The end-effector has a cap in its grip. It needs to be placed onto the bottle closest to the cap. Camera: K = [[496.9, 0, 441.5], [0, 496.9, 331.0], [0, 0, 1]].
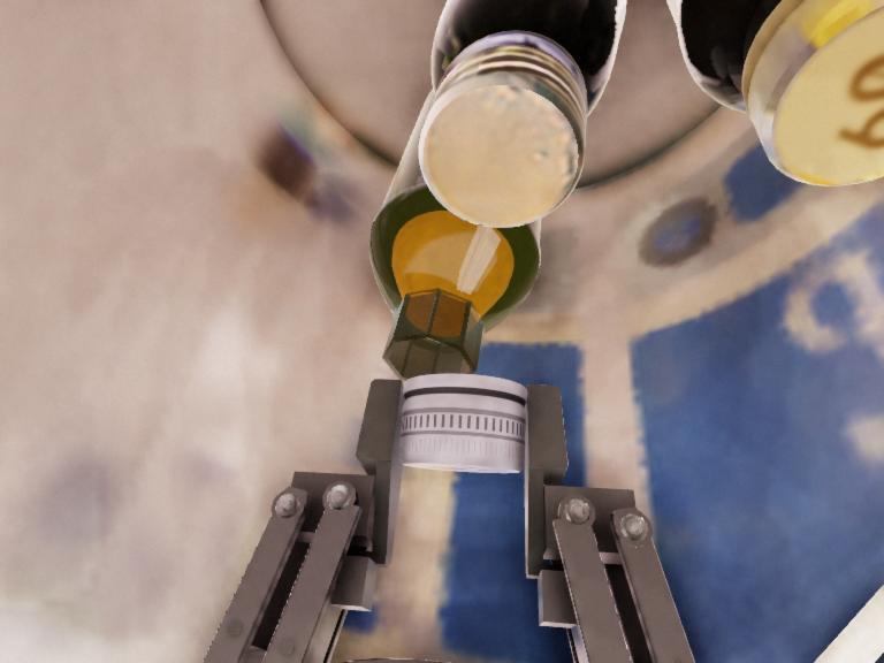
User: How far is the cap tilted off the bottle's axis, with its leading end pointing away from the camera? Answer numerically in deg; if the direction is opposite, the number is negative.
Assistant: -20
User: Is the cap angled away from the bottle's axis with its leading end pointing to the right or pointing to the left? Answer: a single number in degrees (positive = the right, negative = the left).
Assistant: -8
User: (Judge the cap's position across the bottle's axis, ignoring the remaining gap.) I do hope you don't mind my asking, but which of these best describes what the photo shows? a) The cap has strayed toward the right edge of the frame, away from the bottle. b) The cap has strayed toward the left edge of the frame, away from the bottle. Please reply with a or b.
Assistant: a
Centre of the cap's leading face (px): (464, 388)
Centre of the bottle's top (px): (429, 364)
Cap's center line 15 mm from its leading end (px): (461, 452)
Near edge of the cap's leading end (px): (474, 374)
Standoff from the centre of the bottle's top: 5.4 mm
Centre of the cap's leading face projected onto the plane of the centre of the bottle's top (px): (468, 370)
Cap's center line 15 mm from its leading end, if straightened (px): (454, 445)
